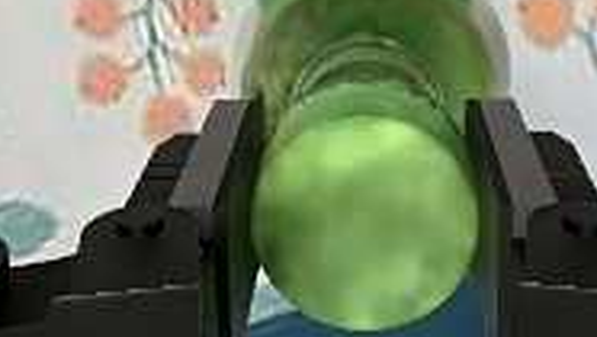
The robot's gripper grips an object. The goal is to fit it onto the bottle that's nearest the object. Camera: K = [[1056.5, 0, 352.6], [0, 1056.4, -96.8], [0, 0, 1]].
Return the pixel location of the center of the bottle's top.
(366, 135)
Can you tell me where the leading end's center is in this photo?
(365, 175)
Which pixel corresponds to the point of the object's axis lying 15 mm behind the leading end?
(364, 220)
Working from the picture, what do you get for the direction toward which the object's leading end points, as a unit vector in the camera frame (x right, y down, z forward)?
[0.02, -0.13, 0.99]
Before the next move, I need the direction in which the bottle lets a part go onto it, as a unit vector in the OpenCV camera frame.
[0.02, -0.02, 1.00]
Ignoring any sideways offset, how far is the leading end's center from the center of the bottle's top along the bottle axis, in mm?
Hard to tell when looking along the axis: probably 18 to 37 mm. A look from the side would settle it.
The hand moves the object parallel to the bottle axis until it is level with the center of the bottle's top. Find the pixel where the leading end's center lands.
(367, 136)
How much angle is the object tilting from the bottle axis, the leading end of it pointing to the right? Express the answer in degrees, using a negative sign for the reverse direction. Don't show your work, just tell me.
0
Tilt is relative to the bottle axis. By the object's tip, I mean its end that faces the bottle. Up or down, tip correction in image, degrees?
Down 7°
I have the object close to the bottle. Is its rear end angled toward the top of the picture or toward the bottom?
Bottom
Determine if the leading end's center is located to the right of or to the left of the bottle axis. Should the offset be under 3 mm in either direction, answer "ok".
ok
